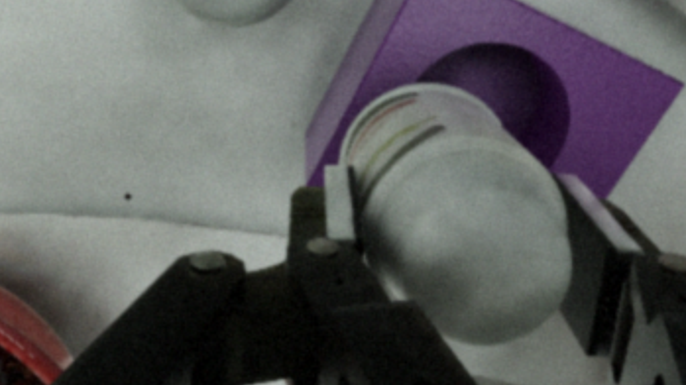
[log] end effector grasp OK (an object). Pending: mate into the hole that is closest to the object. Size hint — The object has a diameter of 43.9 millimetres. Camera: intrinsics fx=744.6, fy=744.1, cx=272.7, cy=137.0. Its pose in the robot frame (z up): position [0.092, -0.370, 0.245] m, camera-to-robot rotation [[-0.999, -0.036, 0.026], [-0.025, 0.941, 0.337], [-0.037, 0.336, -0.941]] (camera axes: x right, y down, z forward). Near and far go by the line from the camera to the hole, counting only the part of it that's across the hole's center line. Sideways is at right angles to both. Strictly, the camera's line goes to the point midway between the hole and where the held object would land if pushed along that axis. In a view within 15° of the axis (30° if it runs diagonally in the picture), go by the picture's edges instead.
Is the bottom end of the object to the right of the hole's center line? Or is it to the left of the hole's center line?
left

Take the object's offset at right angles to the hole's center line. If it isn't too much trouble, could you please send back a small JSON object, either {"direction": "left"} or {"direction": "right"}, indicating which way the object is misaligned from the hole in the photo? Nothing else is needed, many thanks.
{"direction": "left"}

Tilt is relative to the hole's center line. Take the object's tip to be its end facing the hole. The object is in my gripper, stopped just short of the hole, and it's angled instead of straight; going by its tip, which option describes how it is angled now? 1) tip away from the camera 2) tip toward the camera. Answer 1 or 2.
1

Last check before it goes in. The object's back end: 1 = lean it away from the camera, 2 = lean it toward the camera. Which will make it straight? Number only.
1

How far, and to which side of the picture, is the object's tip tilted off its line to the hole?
3° to the left

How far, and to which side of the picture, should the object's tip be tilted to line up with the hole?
3° to the right

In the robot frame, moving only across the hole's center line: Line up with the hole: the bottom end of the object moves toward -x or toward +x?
-x

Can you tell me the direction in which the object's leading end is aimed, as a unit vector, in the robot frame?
[-0.01, 0.12, -0.99]

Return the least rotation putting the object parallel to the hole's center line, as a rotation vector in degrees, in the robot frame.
[-7, 0, 0]
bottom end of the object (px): [423, 165]
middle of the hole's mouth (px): [484, 124]
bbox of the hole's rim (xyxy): [400, 42, 570, 200]
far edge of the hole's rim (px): [520, 191]
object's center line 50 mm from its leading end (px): [464, 233]
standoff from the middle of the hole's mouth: 11.8 mm
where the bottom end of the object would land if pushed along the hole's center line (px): [416, 150]
